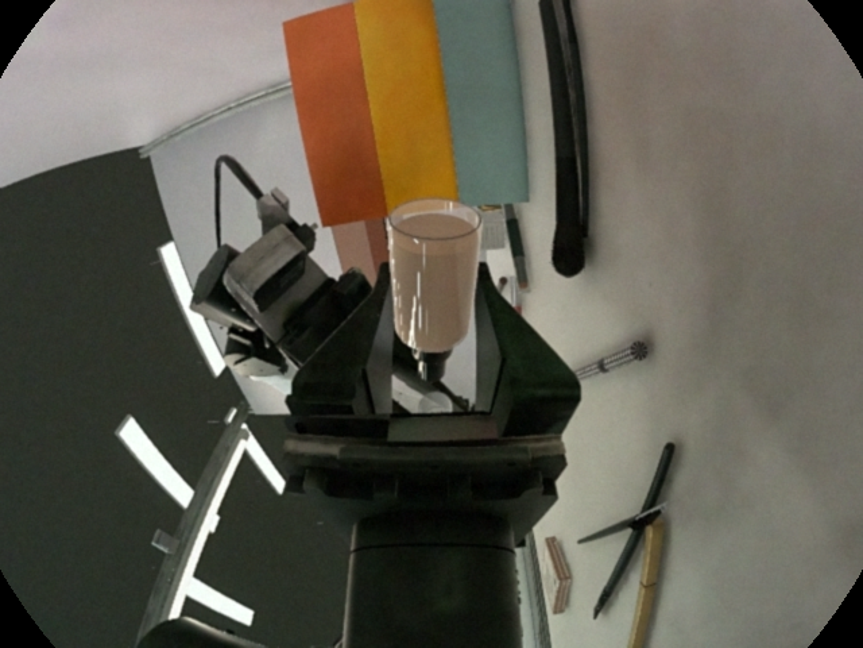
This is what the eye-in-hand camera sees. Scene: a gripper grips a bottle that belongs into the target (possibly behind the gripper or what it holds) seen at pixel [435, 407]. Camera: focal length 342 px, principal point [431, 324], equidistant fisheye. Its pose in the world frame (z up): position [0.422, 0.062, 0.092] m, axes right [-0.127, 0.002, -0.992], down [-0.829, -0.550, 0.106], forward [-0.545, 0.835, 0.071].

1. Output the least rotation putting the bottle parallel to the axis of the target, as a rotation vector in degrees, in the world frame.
[-3, -5, -12]
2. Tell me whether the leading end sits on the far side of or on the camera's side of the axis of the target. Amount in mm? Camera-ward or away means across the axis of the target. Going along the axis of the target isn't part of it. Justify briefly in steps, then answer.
Leading end at [431, 371], target at [435, 407]
Gap along the axis ≈ 33.8 mm
Pushed straight in, it lands at [435, 393]
Its miss has a component of 14.4 px away from the camera
Scale that way ≈ 1.41 px/mm
Offset = 14.4 / 1.41 = 10.2 mm
Answer: Far side, 10.2 mm
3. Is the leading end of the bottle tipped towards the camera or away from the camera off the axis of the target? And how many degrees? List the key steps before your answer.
If it were straight, the bottle would be seen about 26° from end-on
It's seen about 37° from end-on
Its tail end leans 37 - 26 = 11° away from the camera, so its leading end points towards the camera
Answer: Towards, 11 degrees
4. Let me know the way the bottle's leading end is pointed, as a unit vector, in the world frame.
[-0.97, 0.20, 0.14]
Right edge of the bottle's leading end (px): [445, 370]
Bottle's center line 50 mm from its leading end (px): [433, 306]
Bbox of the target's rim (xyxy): [418, 392, 451, 423]
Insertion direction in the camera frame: [0.07, 0.55, 0.83]
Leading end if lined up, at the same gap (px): [431, 388]
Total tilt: 13 degrees
